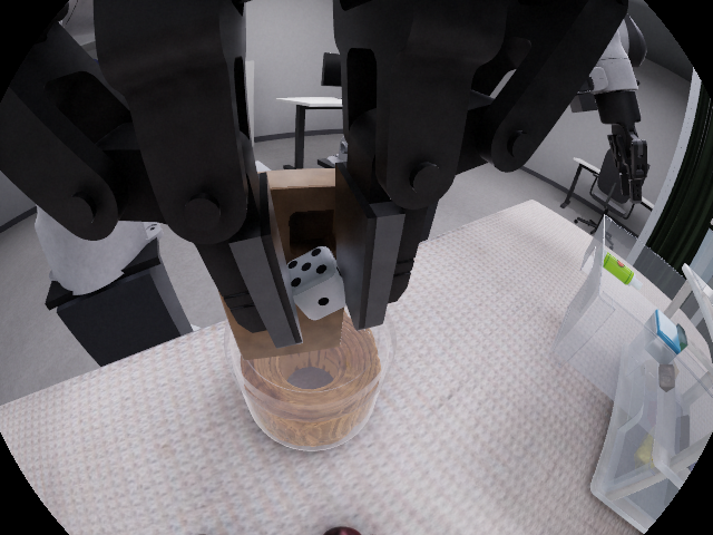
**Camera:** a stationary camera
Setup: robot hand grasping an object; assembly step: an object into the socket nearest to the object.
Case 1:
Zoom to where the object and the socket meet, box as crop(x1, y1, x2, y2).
crop(280, 190, 410, 320)
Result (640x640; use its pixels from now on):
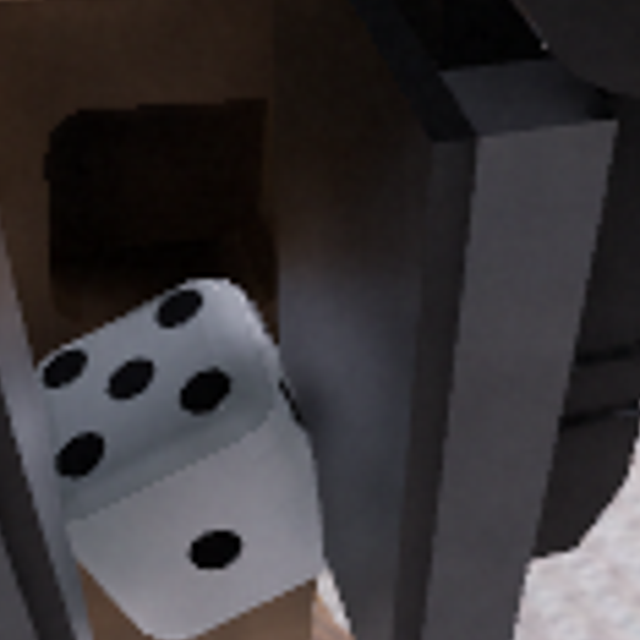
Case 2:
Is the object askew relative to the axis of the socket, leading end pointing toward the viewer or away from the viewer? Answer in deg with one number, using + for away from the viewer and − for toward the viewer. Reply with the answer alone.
1
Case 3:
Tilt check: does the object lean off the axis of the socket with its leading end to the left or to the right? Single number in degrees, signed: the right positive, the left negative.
0
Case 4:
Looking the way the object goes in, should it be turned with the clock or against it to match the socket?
With it
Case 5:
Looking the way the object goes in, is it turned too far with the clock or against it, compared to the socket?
Against it
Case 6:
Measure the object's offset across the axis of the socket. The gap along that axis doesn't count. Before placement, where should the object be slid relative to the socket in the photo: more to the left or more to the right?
It should be slid more to the right.
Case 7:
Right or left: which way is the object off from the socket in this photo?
It's off to the left.
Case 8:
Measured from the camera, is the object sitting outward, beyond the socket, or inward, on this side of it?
Outward
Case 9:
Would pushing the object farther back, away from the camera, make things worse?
Yes
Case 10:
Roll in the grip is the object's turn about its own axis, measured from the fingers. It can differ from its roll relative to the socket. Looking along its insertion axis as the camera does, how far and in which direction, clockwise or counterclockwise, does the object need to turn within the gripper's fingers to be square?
It needs to turn 21° clockwise in the fingers.
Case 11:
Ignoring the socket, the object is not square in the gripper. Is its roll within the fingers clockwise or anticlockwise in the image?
Anticlockwise
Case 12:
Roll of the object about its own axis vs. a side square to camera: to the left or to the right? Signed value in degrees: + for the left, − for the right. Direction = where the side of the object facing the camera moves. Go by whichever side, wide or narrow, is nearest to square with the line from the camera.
15
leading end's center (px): (167, 382)
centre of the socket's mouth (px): (173, 216)
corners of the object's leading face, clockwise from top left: (14, 359), (219, 251), (309, 404), (124, 498)
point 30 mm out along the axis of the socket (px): (290, 561)
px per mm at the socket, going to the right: 15.9
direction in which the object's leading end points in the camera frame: [-0.29, -0.62, 0.73]
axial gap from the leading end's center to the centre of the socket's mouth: 4.5 mm
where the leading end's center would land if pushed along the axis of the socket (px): (156, 341)
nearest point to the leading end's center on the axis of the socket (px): (186, 255)
